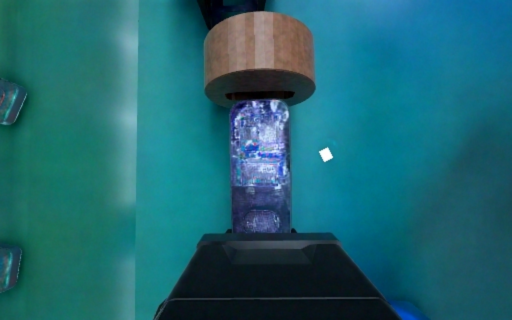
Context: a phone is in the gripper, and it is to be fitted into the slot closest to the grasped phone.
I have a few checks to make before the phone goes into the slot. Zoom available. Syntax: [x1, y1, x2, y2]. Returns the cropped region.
[140, 40, 360, 260]
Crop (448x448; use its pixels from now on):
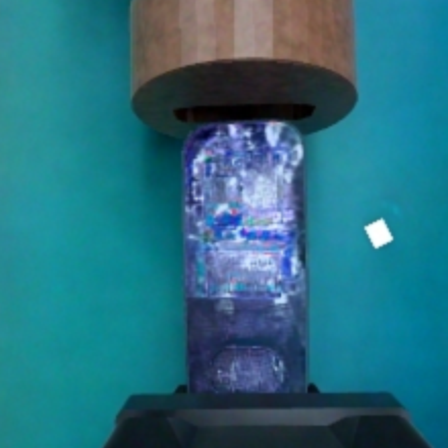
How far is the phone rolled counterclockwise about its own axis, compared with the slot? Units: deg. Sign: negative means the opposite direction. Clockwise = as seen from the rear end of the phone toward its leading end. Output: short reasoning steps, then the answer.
Across its leading end, its midline runs from (199, 125) to (289, 120)
Matched to the slot, that would run from (197, 124) to (289, 122)
So it's rolled about 8° counterclockwise
Answer: 8
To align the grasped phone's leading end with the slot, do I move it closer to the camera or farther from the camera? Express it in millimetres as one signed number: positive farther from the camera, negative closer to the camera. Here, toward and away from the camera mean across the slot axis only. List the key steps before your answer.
Leading end at (243, 123), slot at (244, 113)
Gap along the axis ≈ 2.8 mm
Pushed straight in, it lands at (243, 115)
Its miss has a component of 2.2 px farther from the camera
Scale that way ≈ 0.94 px/mm
Offset = 2.2 / 0.94 = 2.3 mm
Answer: -2.3
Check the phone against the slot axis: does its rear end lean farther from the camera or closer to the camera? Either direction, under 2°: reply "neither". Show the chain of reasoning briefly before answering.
If it were straight, the phone would be seen about 71° from end-on
It's seen about 76° from end-on
Its rear end leans 76 - 71 = 5° farther from the camera, so its leading end points closer to the camera
Answer: farther
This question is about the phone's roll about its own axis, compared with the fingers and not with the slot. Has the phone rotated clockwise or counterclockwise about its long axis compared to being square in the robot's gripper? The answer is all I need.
counterclockwise
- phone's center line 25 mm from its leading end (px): (244, 189)
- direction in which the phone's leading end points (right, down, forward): [-0.02, -1.00, -0.03]
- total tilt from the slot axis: 4°
